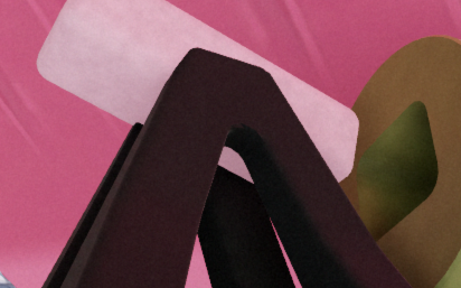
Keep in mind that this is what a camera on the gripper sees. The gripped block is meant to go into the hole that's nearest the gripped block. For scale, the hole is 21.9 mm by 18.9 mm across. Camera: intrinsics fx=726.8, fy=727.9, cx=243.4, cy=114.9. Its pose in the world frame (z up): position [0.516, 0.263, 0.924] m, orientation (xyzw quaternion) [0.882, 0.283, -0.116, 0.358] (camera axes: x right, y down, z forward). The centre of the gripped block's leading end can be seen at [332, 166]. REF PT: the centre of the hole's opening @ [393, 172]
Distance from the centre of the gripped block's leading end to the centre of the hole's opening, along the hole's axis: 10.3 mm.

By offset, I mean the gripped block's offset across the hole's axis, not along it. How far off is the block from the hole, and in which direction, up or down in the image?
1.9 mm down
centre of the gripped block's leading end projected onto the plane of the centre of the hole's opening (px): [385, 181]
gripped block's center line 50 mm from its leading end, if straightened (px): [32, 80]
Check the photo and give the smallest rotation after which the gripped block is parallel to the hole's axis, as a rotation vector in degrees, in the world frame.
[3, 11, 5]
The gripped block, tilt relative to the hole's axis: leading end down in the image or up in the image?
down
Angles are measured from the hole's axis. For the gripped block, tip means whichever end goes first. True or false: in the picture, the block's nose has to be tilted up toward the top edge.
True
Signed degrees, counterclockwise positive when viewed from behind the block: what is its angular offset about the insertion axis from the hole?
-4
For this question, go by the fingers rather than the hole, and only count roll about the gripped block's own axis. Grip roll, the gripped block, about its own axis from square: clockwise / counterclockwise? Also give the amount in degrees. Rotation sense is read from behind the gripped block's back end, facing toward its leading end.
clockwise, 2°
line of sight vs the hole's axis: 59°
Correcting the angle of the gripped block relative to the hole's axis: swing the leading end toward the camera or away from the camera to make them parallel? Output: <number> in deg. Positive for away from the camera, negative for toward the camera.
3
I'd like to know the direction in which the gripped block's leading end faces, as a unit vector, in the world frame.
[0.96, -0.10, -0.26]
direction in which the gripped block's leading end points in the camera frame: [0.84, 0.47, 0.25]
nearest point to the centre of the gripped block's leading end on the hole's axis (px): [340, 157]
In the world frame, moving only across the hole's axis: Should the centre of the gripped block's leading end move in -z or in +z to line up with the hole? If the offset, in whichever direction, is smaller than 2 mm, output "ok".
ok
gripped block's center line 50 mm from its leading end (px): [60, 14]
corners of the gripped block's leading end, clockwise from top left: [311, 158], [366, 114], [357, 176], [300, 218]
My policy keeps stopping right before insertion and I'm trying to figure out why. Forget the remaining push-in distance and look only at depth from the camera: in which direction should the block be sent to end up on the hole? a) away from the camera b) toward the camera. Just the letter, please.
b
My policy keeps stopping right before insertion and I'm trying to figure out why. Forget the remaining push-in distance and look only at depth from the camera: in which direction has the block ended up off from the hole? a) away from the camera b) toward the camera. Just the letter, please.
a
